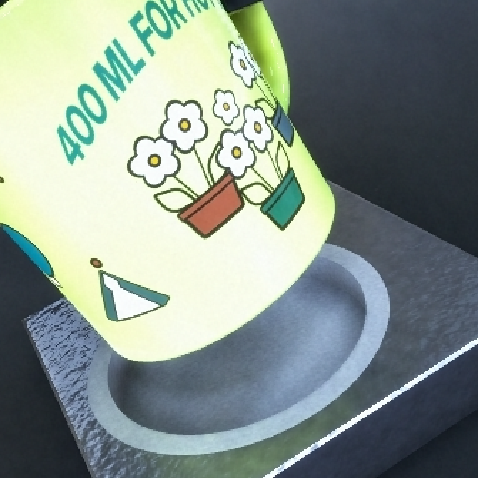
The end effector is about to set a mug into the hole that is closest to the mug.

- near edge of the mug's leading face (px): [243, 328]
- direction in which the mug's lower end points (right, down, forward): [0.53, 0.72, 0.45]
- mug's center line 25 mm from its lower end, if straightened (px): [192, 198]
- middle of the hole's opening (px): [233, 331]
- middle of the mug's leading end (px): [219, 265]
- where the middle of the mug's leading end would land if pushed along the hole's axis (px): [236, 306]

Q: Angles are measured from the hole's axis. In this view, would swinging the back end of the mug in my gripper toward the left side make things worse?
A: Yes

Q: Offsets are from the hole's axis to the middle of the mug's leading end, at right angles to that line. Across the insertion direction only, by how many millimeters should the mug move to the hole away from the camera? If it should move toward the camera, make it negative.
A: -12 mm
